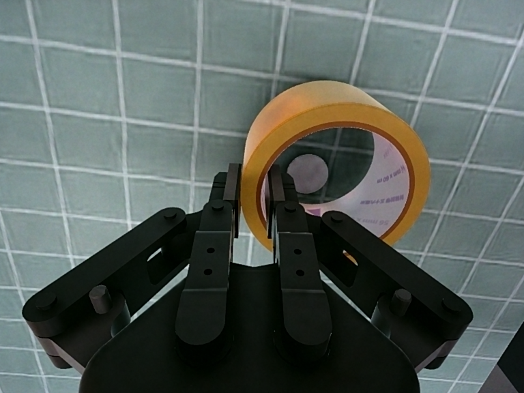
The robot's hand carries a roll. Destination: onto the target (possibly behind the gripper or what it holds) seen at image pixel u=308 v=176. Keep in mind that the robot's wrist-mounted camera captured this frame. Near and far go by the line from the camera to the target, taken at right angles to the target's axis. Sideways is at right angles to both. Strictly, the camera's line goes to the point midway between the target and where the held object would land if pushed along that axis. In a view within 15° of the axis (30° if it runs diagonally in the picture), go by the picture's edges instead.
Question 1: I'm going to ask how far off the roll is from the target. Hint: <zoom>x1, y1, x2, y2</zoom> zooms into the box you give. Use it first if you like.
<zoom>180, 50, 400, 270</zoom>
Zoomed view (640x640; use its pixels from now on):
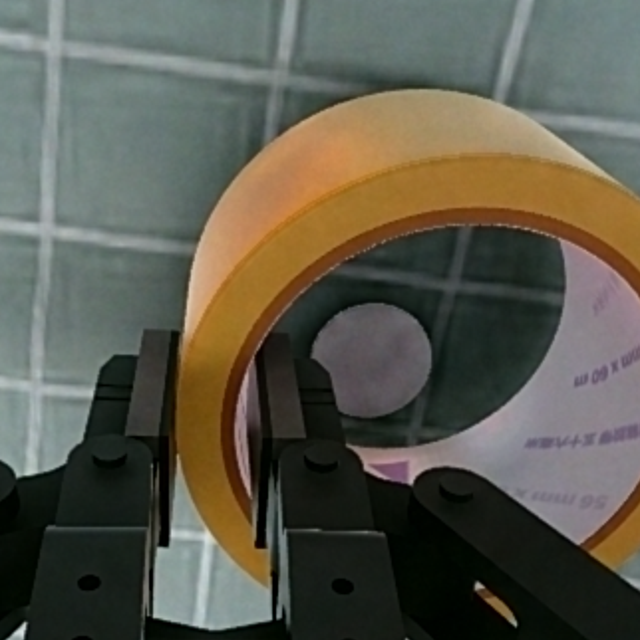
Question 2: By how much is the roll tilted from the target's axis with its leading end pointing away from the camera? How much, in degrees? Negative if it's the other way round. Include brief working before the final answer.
If it were straight, the roll would be seen about 22° from end-on
It's seen about 25° from end-on
Its rear end leans 25 - 22 = 3° away from the camera, so its leading end points toward the camera
Final answer: -3
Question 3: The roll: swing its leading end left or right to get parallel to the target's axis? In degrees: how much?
3 degrees left
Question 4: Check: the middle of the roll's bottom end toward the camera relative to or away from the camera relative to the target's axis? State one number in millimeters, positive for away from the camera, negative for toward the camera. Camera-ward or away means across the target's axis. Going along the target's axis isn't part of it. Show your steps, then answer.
Leading end at [399, 309], target at [372, 366]
Gap along the axis ≈ 3.2 mm
Pushed straight on, it lands at [396, 304]
Its miss has a component of 45.8 px toward the camera
Scale that way ≈ 3.96 px/mm
Offset = 45.8 / 3.96 = 11.6 mm
Final answer: -11.6
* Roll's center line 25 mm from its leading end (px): [418, 357]
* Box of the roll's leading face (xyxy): [189, 89, 613, 482]
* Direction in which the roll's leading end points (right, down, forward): [0.00, -0.50, 0.86]
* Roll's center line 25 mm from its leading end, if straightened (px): [422, 350]
